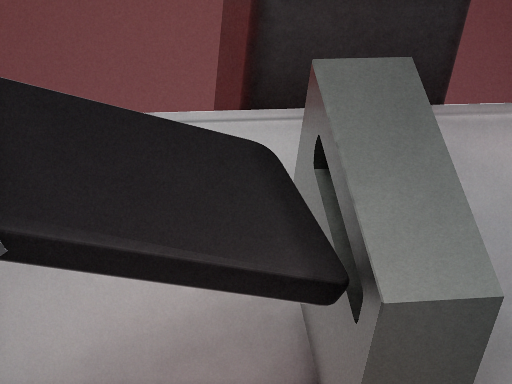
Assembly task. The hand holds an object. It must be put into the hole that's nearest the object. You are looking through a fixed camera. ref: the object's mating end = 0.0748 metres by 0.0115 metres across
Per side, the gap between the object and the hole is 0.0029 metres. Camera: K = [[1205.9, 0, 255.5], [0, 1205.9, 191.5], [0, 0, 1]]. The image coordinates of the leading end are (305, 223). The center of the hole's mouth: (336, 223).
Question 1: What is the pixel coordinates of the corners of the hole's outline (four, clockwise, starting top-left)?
(317, 129), (364, 294), (356, 328), (312, 163)
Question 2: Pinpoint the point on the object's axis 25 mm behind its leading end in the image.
(252, 212)
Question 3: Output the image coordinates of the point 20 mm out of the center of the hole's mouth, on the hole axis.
(280, 226)
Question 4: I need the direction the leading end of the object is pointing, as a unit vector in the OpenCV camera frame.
[0.75, 0.16, 0.64]
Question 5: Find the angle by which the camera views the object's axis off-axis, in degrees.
47
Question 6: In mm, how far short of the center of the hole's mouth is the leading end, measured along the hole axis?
10.8 mm
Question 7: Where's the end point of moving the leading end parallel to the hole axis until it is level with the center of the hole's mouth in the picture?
(336, 221)
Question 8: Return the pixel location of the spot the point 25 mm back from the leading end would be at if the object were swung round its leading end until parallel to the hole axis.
(235, 226)
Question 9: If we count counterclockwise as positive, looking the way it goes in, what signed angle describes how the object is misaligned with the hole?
3°
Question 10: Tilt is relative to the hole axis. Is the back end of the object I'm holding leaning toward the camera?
Yes.
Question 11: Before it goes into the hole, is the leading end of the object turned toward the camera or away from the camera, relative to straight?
away
